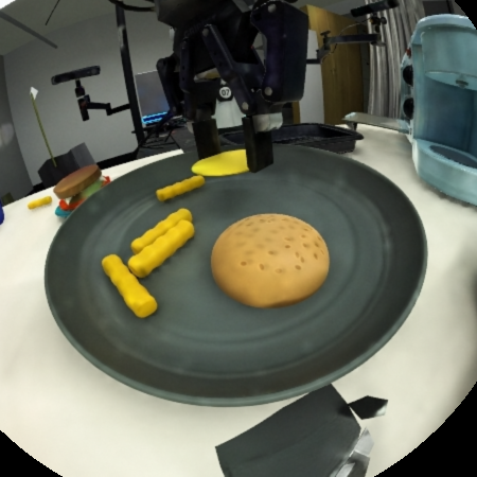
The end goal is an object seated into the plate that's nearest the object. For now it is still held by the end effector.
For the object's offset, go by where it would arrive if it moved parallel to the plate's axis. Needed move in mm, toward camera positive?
30 mm
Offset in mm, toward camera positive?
-30 mm
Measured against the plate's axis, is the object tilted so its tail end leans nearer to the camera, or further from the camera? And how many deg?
1° further
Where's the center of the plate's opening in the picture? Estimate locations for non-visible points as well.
[226, 187]
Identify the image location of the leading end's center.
[234, 161]
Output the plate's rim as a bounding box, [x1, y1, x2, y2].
[48, 144, 423, 396]
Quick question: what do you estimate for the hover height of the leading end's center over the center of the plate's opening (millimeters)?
8
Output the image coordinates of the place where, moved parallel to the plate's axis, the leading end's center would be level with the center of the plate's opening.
[235, 171]
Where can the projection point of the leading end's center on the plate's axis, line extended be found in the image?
[225, 176]
